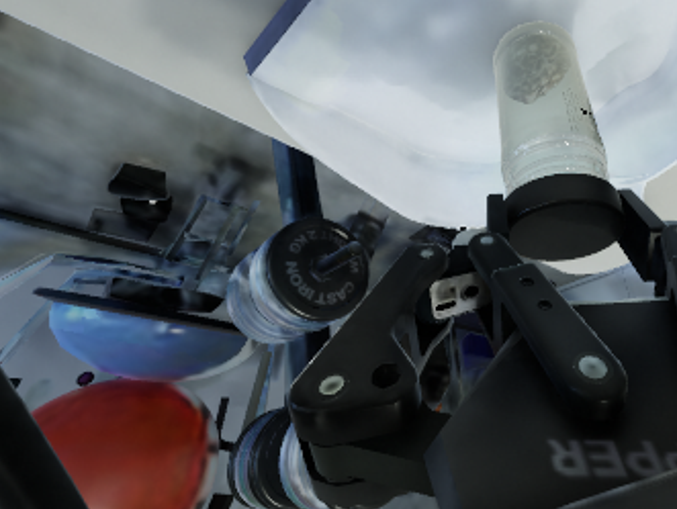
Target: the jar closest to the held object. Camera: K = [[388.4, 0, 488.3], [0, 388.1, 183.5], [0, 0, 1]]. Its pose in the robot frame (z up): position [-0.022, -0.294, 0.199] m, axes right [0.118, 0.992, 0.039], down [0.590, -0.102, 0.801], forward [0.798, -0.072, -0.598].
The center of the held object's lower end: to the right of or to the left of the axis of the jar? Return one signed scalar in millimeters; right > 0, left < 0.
-1

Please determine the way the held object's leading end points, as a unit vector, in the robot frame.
[0.00, 0.01, -1.00]

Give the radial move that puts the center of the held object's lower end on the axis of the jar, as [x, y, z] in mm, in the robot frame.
[0.7, 0.7, 0.0]

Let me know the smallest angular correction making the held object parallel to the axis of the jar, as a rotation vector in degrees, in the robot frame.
[-1, 0, 0]

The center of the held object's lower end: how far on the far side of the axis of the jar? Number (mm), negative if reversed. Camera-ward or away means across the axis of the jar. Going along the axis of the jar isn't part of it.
-1

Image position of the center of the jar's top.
[558, 198]

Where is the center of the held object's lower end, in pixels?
[559, 208]

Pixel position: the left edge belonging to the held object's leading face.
[501, 217]

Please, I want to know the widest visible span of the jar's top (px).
100

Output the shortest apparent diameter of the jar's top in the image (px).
55

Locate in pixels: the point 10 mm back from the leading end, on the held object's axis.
[562, 229]

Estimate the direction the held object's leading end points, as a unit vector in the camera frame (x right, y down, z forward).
[-0.03, -0.80, 0.60]

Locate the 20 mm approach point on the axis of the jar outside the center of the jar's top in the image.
[566, 239]

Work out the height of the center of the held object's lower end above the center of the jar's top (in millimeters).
6

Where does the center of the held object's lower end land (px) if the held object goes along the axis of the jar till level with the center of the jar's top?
[557, 198]
